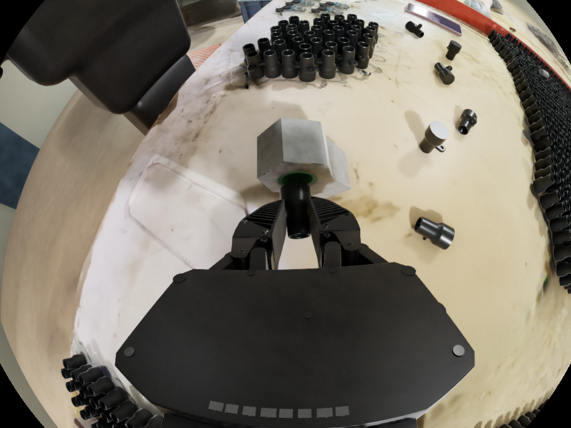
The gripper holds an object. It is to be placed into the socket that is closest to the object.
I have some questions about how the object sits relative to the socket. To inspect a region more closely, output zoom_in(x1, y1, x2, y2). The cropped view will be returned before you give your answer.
zoom_in(240, 160, 350, 270)
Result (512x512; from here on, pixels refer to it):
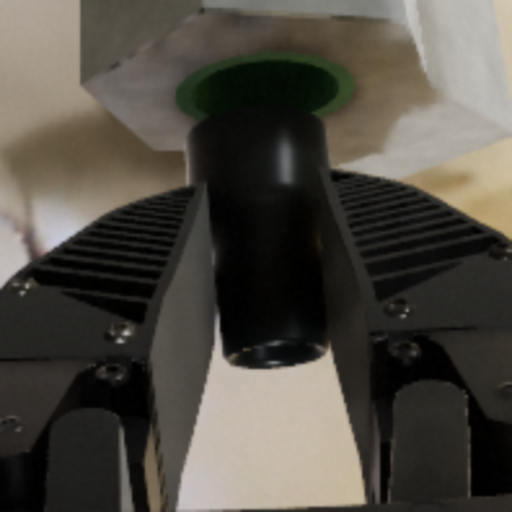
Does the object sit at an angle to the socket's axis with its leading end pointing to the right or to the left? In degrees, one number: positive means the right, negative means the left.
-1
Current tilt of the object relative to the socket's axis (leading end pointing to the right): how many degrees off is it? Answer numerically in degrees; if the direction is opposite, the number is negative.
-1
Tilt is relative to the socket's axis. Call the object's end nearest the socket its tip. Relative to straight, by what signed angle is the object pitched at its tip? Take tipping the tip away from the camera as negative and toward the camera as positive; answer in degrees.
-4°
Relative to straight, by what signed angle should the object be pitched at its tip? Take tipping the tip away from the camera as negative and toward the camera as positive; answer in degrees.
+4°
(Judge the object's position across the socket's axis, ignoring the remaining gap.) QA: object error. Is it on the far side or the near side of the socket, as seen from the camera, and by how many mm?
Far side, 6 mm
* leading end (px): (255, 138)
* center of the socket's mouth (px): (265, 93)
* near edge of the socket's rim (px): (263, 60)
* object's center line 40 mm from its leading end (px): (276, 349)
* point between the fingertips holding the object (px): (266, 251)
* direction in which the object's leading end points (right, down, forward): [-0.07, -0.94, 0.34]
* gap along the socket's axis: 6 mm
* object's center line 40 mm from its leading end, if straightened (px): (271, 353)
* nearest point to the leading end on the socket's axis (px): (267, 125)
